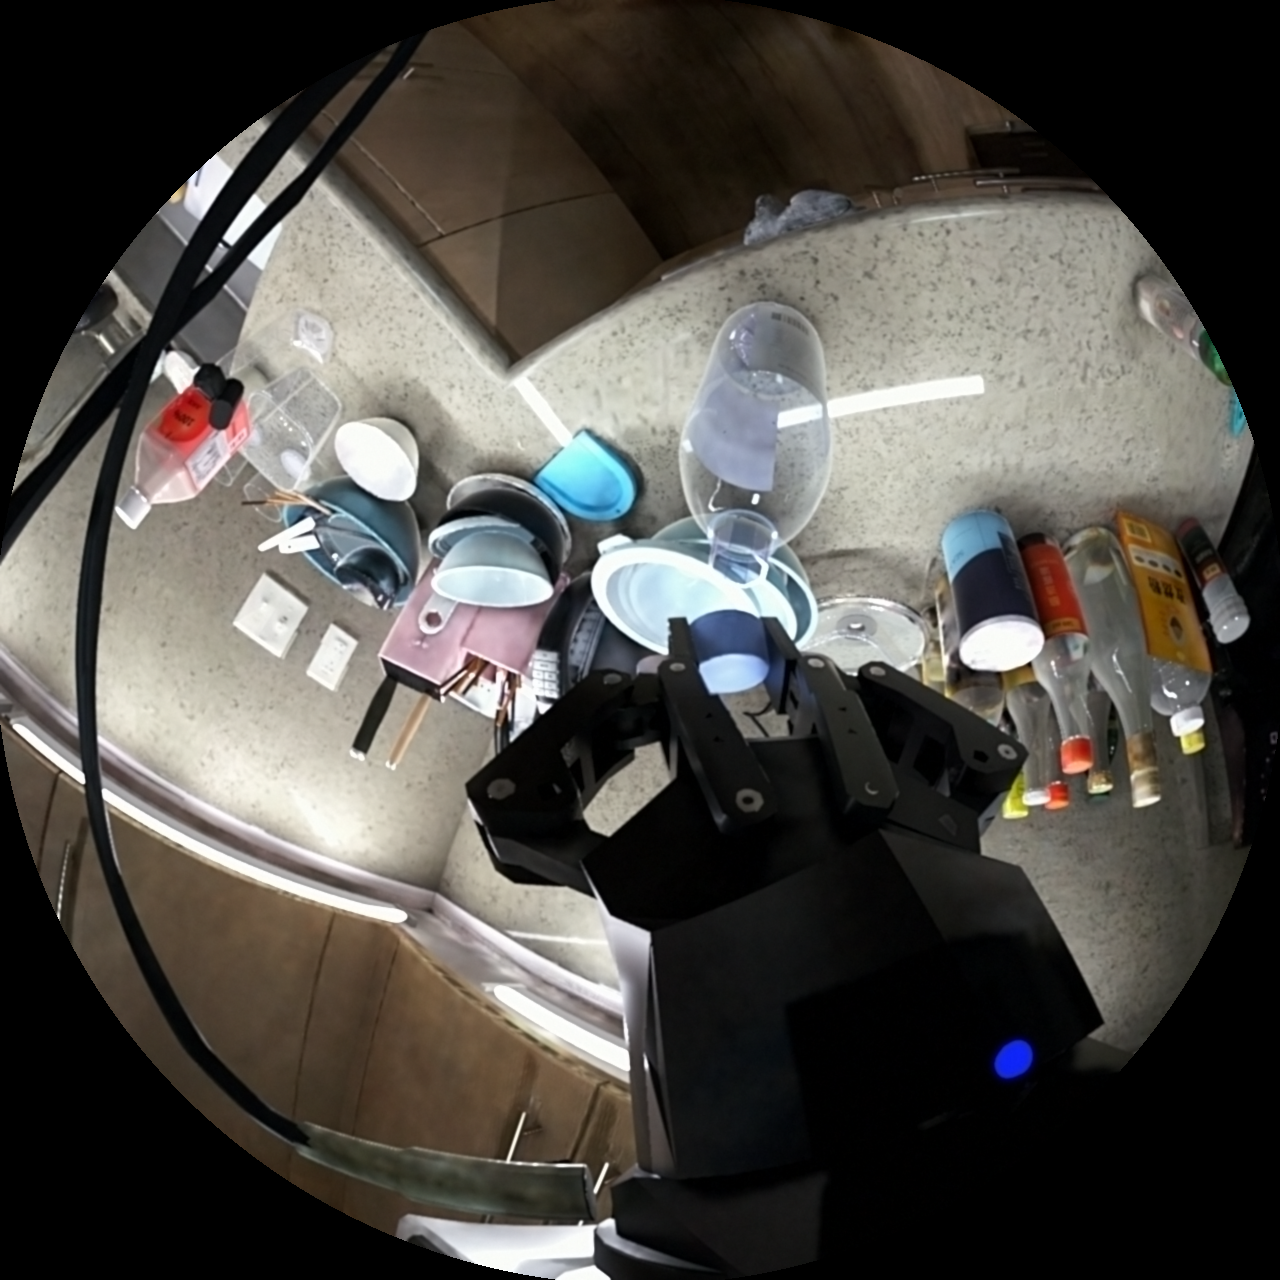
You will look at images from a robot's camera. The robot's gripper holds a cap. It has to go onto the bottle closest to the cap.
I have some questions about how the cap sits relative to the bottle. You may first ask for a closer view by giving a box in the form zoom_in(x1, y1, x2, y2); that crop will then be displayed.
zoom_in(620, 520, 820, 720)
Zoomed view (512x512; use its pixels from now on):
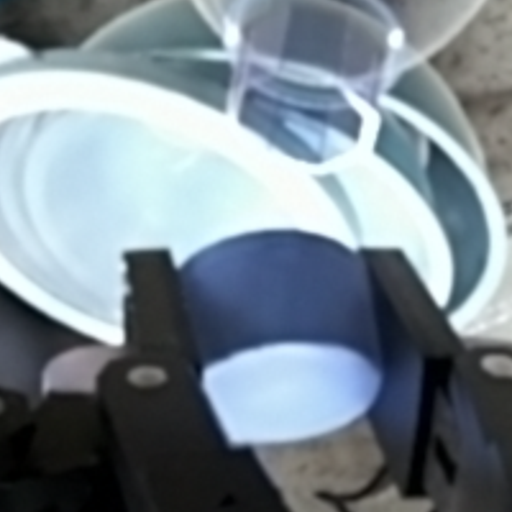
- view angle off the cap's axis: 56°
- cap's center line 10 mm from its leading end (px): (274, 345)
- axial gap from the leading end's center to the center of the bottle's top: 25.8 mm
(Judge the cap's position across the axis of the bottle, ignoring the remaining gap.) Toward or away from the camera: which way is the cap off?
Away from the camera
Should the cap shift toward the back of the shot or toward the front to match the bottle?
Toward the front
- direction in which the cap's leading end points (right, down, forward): [0.00, -0.83, 0.56]
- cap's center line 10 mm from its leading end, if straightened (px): (255, 345)
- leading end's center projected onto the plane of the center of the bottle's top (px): (293, 155)
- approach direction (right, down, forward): [0.26, -0.84, 0.48]
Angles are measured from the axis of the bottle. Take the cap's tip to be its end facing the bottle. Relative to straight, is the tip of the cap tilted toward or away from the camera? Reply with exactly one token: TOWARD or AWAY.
AWAY
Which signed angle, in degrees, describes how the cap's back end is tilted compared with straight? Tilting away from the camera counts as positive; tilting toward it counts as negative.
-3°
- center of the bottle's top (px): (300, 123)
